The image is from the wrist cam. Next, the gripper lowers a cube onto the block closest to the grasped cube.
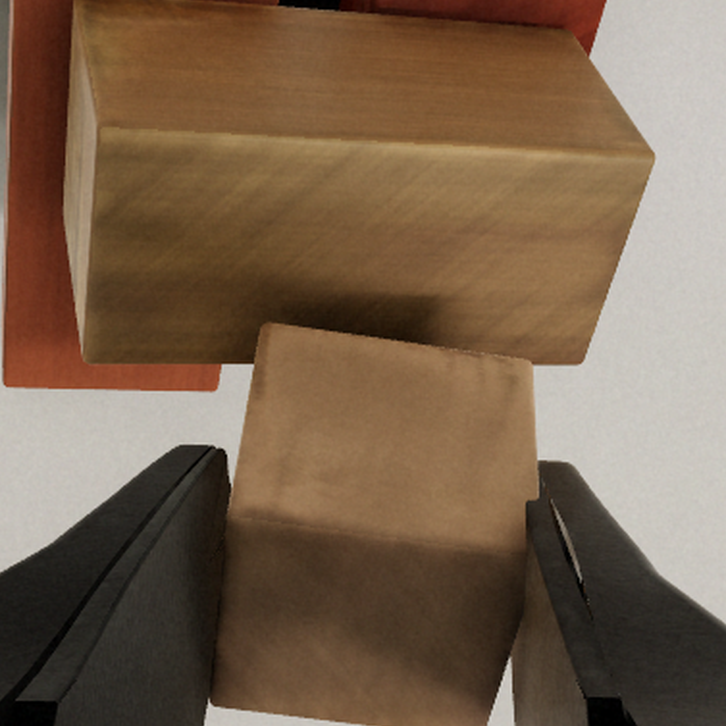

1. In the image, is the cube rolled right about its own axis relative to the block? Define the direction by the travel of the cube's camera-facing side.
No
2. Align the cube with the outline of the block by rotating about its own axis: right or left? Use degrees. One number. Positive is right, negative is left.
3
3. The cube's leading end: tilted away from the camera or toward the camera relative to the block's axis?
Away
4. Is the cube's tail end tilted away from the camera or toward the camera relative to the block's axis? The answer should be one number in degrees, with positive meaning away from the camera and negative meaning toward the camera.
-5
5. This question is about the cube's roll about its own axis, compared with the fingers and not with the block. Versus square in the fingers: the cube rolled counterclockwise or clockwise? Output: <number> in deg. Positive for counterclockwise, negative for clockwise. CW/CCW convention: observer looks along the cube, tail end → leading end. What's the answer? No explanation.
-8
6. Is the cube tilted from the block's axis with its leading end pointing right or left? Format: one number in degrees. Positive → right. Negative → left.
15
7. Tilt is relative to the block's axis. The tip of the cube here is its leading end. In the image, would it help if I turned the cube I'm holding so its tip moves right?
No
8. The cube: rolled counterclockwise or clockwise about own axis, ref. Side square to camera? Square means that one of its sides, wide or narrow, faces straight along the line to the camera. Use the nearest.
Clockwise
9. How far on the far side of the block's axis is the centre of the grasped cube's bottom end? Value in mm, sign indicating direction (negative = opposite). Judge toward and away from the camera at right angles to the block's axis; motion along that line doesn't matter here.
18
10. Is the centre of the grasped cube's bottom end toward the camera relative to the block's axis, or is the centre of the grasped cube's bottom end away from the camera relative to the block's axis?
Away
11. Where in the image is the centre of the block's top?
(370, 262)
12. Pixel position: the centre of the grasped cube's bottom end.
(379, 438)
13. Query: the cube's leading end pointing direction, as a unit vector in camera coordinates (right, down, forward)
[0.04, -0.68, 0.73]
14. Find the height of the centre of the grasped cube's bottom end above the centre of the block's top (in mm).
7 mm
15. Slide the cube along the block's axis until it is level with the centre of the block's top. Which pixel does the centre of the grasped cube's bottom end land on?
(366, 398)
